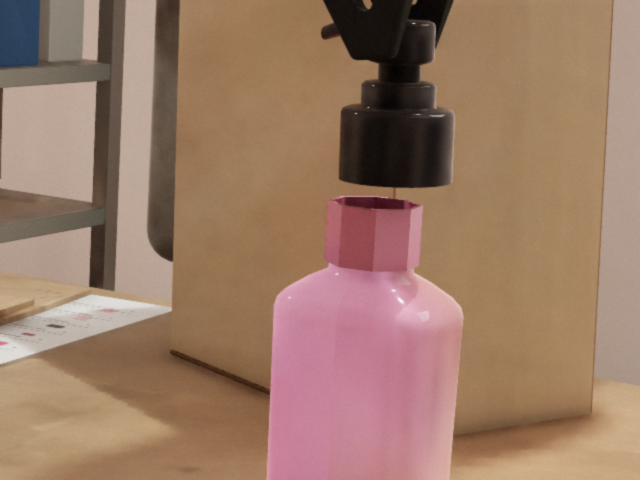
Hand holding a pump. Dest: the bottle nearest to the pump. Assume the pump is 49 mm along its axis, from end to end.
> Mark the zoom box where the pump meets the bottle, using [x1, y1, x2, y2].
[290, 0, 580, 290]
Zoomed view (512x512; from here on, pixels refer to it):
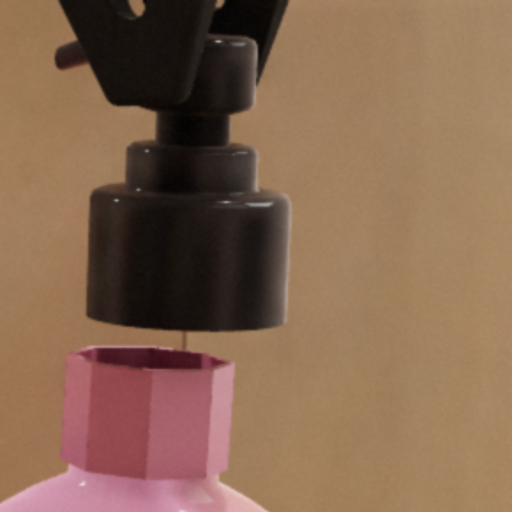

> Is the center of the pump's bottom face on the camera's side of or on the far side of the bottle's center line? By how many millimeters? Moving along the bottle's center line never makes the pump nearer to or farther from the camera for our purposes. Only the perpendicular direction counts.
Camera's side, 3 mm

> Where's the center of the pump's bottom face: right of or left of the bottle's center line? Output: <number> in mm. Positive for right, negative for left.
+6

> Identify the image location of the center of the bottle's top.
(150, 357)

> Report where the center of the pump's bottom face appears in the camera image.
(185, 317)

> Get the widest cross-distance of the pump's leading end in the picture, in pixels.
200 px

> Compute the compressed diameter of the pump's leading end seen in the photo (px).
26 px

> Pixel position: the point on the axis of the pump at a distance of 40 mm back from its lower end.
(194, 89)

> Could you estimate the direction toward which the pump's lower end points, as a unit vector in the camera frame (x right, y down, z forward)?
[-0.03, 0.99, 0.17]

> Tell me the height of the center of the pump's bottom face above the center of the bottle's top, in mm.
8 mm

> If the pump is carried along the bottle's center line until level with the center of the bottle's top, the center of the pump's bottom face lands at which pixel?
(182, 362)
